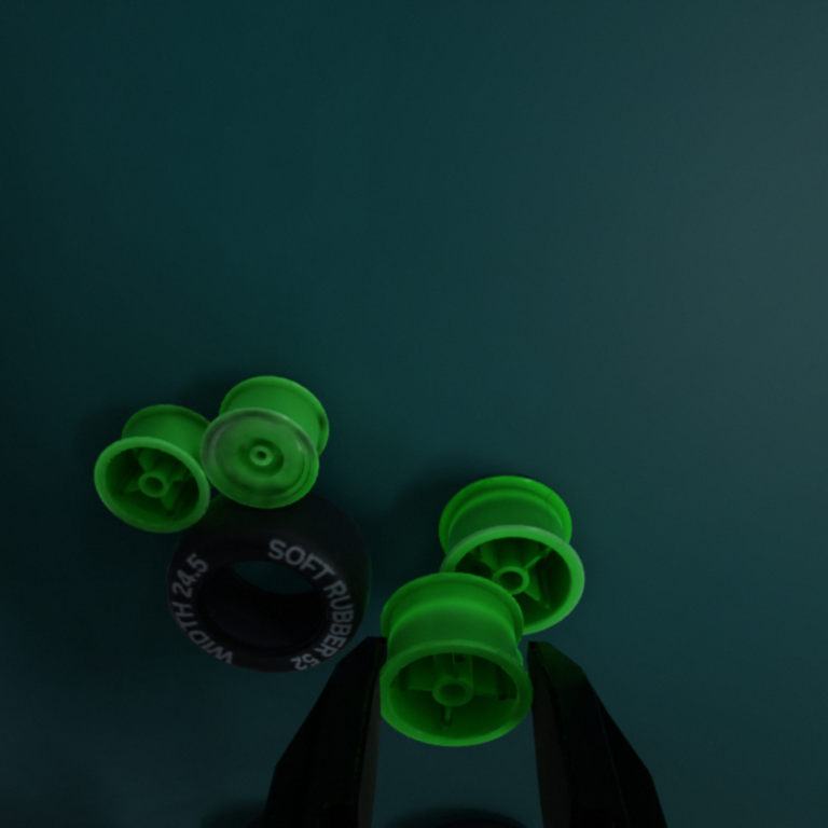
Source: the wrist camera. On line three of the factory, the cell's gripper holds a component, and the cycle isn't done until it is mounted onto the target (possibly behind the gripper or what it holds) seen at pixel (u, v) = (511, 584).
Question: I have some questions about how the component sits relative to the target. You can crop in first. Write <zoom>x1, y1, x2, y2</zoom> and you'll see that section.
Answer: <zoom>240, 328, 740, 828</zoom>
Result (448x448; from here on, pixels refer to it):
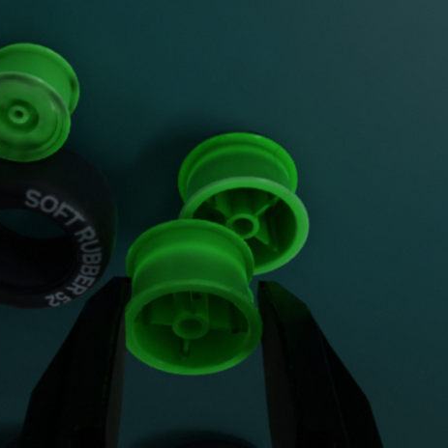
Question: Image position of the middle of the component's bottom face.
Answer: (189, 265)
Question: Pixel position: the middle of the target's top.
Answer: (242, 230)
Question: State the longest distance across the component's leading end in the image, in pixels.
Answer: 128 px
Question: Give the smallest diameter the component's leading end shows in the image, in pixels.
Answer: 90 px
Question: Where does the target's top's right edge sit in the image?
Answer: (310, 227)
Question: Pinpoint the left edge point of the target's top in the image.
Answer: (176, 232)
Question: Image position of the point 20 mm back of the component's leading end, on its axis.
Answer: (190, 329)
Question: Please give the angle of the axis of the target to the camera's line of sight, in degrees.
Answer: 43°
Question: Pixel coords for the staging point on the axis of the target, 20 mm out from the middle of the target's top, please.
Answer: (249, 290)
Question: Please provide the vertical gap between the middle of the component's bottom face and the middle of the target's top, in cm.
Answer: 0.22 cm
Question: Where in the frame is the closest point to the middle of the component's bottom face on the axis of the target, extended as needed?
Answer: (243, 236)
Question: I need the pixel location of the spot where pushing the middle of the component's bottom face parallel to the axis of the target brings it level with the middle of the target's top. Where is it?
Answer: (189, 259)
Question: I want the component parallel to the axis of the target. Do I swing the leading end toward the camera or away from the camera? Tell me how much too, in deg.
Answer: Away, 2°
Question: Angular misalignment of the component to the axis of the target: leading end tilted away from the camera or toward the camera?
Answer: Toward
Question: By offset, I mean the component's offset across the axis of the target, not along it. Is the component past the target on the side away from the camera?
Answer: Yes
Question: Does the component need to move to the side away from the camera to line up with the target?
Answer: No
